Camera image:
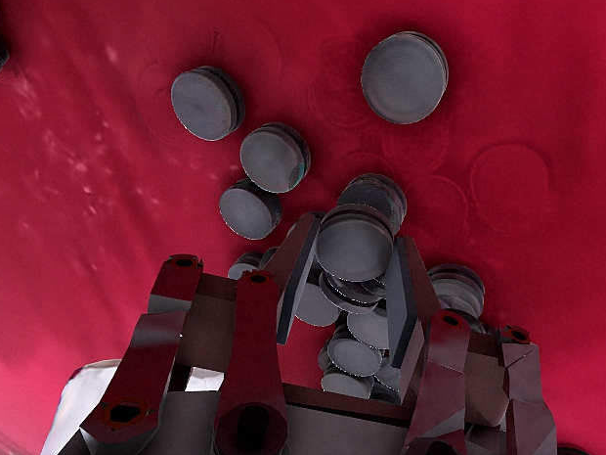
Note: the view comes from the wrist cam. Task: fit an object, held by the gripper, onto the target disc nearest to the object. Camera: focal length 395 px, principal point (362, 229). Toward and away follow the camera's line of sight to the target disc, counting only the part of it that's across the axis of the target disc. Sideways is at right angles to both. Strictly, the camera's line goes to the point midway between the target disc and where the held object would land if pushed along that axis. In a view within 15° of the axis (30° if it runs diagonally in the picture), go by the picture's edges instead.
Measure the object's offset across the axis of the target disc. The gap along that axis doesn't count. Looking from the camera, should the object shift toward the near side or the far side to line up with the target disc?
Far side
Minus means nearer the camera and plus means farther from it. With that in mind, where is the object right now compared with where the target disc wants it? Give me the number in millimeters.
-2.3 mm
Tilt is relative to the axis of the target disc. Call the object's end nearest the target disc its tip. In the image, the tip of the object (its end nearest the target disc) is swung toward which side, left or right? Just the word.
left
